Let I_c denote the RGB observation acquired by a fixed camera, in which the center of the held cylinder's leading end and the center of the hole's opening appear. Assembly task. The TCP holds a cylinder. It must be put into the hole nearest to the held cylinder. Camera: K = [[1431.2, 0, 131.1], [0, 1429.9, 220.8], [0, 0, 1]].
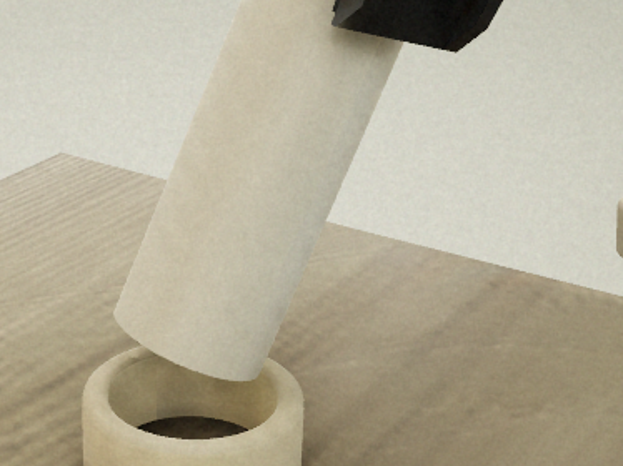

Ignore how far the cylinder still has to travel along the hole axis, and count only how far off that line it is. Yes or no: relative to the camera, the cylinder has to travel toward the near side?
Yes
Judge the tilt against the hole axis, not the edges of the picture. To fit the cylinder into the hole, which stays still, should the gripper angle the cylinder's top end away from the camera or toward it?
Angle the top end 10 degrees toward the camera.
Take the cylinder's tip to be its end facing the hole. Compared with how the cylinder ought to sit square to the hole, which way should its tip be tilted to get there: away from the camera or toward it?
Away from the camera
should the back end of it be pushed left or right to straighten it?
left
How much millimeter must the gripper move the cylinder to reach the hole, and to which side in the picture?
1.3 mm to the right
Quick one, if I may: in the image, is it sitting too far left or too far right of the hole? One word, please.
left
